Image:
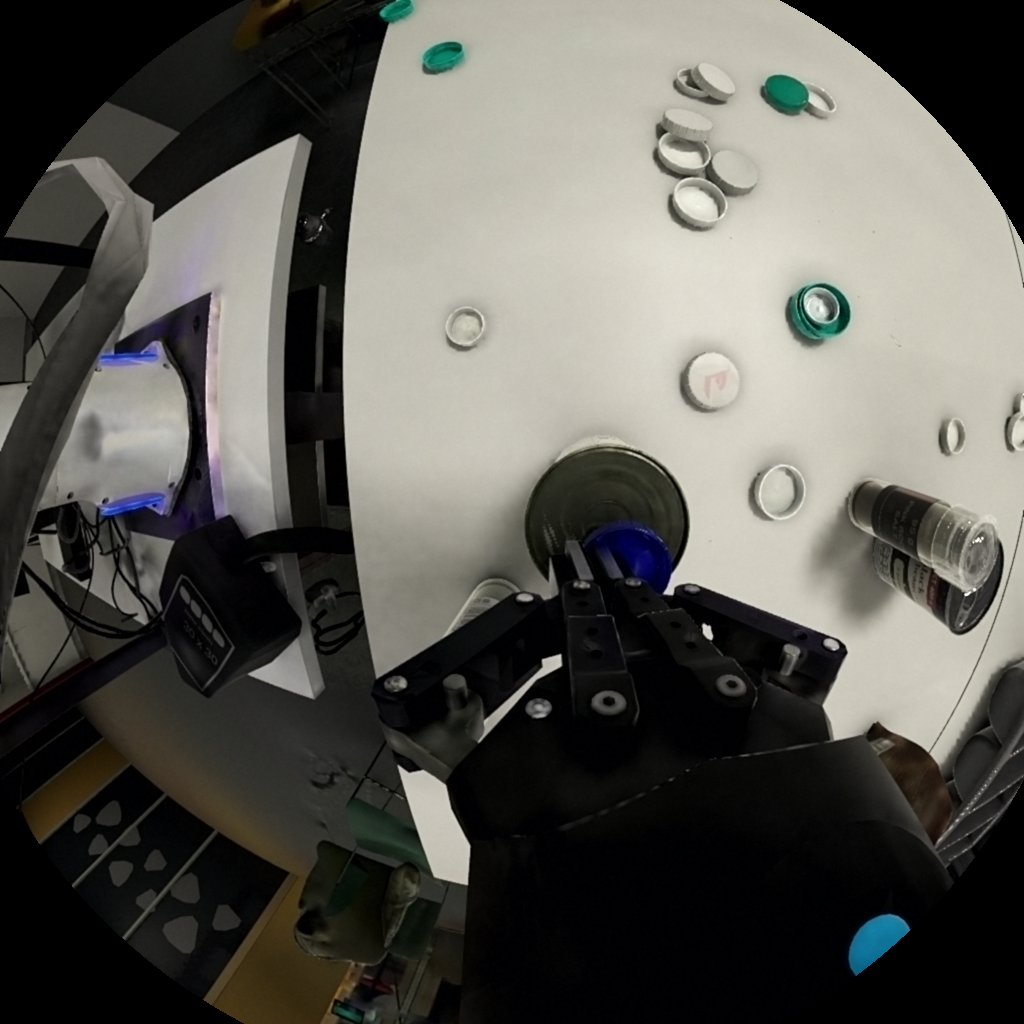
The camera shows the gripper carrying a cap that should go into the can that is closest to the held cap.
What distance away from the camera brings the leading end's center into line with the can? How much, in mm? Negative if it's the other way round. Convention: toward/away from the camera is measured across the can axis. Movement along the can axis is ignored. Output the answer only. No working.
-14
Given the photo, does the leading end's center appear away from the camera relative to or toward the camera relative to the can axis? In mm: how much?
away, 14 mm
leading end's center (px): (622, 561)
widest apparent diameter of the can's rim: 161 px
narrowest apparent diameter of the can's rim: 155 px
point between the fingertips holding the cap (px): (582, 564)
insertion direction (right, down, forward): [0.19, -0.24, 0.95]
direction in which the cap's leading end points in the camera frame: [0.18, -0.29, 0.94]
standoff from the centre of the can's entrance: 6 mm
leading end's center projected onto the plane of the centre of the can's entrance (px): (621, 556)
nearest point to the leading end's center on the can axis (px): (608, 533)
